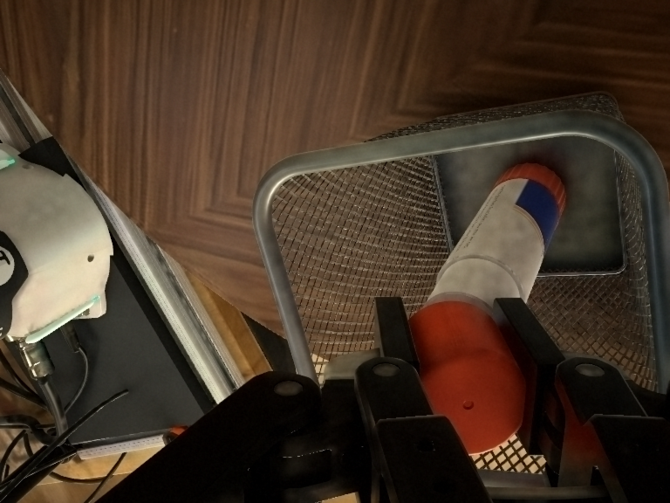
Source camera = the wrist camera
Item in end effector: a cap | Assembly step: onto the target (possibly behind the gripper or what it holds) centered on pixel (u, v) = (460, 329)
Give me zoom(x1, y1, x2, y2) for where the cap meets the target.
zoom(360, 240, 590, 470)
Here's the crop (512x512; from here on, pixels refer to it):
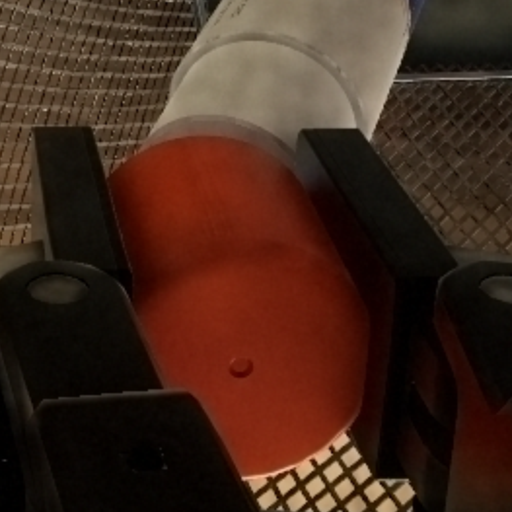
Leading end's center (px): [197, 244]
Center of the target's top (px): [223, 199]
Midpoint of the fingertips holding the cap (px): [190, 207]
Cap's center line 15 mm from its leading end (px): [221, 311]
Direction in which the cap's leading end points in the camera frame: [0.00, -0.32, 0.95]
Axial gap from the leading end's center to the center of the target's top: 10.6 mm
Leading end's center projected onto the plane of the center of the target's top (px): [223, 194]
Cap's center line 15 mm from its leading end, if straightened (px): [156, 322]
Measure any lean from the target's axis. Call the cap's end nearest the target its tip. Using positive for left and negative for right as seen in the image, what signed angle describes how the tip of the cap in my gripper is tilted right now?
20°
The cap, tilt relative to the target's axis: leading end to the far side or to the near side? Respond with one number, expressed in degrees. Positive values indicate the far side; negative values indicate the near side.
+17
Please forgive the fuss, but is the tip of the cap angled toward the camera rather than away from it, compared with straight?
No
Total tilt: 26°
